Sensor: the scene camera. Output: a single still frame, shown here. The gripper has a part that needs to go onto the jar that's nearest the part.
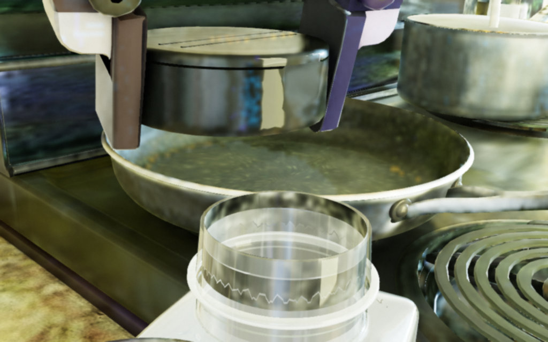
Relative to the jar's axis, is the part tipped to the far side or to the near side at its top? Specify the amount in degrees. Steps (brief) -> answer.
If it were straight, the part would be seen about 76° from end-on
It's seen about 76° from end-on
Its top leans 76 - 76 = 0°
So: 0°
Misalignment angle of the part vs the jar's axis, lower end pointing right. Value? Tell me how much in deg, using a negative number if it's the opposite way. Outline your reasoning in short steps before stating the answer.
Lower end at (226, 109)
10 mm back along its center line: (226, 73)
If it were straight, that would be at (226, 73)
The difference has a component of 0.3 px left
At about 3.69 px/mm, that's 0.3 / 3.69 = 0.1 mm
Its top leans asin(0.1 / 10) = 1° that way, so its lower end points right
So: 1
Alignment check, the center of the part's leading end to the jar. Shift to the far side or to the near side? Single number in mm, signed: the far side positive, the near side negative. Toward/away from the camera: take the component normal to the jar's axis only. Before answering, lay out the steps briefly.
Lower end at (226, 109), jar at (285, 221)
Gap along the axis ≈ 30.4 mm
Pushed straight on, it lands at (224, 210)
Its miss has a component of 9.4 px to the far side
Scale that way ≈ 1.4 px/mm
Offset = 9.4 / 1.4 = 6.7 mm
So: -6.7
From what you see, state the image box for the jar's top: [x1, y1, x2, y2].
[199, 190, 372, 262]
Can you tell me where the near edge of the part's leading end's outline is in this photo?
(219, 137)
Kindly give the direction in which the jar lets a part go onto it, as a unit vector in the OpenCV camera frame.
[-0.04, 0.94, 0.33]
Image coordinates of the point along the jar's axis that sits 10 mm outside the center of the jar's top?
(287, 188)
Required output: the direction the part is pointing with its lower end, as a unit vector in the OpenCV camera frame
[-0.04, 0.94, 0.34]
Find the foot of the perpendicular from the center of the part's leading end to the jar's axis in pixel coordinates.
(291, 117)
